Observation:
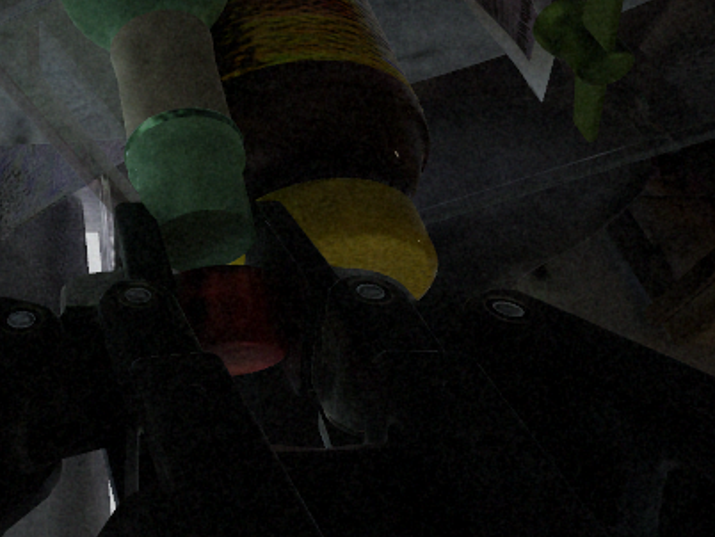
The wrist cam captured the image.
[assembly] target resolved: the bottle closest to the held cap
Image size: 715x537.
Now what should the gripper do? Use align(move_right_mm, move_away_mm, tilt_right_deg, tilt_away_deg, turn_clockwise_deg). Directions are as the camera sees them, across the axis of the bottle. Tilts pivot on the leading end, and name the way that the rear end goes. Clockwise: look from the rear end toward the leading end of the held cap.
align(-0.2, 0.1, 2, -9, 0)
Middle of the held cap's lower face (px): (212, 288)
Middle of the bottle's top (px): (202, 242)
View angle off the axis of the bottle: 58 degrees
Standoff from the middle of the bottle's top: 10.4 mm
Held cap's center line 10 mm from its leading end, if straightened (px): (223, 338)
